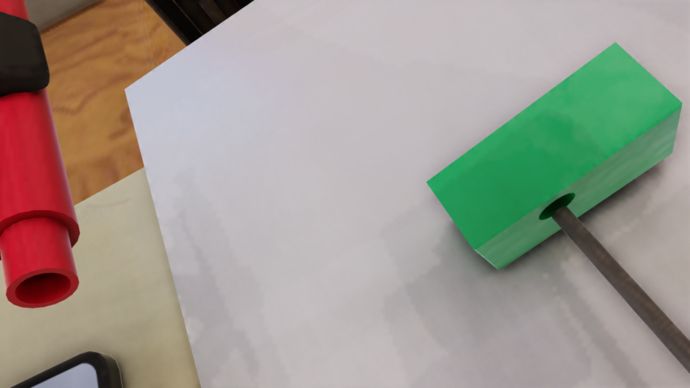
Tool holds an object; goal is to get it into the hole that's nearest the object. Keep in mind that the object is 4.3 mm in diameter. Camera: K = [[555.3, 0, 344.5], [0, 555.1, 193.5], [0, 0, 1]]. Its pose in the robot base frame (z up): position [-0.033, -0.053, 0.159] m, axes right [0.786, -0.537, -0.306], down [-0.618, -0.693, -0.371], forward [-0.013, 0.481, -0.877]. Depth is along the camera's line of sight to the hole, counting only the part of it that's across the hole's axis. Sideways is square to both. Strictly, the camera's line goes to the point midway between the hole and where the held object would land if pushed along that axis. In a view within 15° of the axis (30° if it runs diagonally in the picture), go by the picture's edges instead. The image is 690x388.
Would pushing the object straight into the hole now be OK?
Not yet. Tilt the object's rear end 2.2° left and 7.0° farther from the camera, pivoting on its leading end. Then push it straight in.
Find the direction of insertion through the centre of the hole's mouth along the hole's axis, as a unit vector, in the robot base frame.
[0.10, 0.99, 0.00]
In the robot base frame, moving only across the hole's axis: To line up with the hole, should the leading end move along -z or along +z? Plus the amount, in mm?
0.7 mm +z
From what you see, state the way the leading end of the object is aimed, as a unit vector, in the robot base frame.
[0.09, 0.99, -0.13]
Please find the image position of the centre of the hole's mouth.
(556, 206)
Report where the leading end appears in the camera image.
(559, 212)
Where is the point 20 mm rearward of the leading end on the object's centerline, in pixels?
(617, 277)
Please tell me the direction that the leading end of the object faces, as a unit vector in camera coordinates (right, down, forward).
[-0.42, -0.70, 0.58]
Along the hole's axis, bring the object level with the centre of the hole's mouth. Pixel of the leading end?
(555, 208)
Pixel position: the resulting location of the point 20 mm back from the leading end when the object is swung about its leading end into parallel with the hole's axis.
(616, 281)
